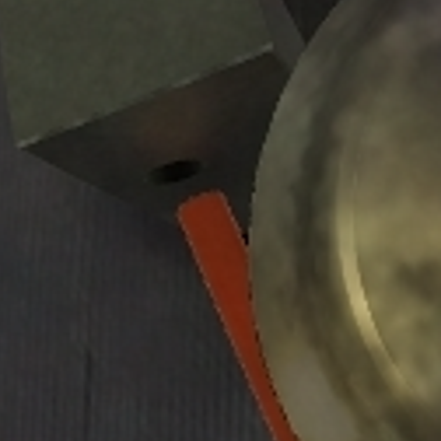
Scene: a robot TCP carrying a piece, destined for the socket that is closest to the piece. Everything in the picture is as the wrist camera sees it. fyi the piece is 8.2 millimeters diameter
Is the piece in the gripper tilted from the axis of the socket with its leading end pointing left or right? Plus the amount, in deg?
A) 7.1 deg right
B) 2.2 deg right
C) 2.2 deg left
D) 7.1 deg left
D
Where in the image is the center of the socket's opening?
(175, 172)
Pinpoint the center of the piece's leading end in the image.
(199, 203)
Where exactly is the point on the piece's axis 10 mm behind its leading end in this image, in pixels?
(223, 256)
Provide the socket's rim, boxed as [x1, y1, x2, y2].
[144, 159, 205, 184]
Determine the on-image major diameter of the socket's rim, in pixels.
63
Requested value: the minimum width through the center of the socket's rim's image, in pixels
20
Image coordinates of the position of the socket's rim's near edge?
(172, 162)
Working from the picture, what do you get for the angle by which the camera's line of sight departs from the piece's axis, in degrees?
70.4
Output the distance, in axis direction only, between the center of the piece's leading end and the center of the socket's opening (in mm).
6.4
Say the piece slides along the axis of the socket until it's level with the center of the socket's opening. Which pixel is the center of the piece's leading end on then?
(190, 168)
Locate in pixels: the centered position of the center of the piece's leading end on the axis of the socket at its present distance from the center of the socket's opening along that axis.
(185, 207)
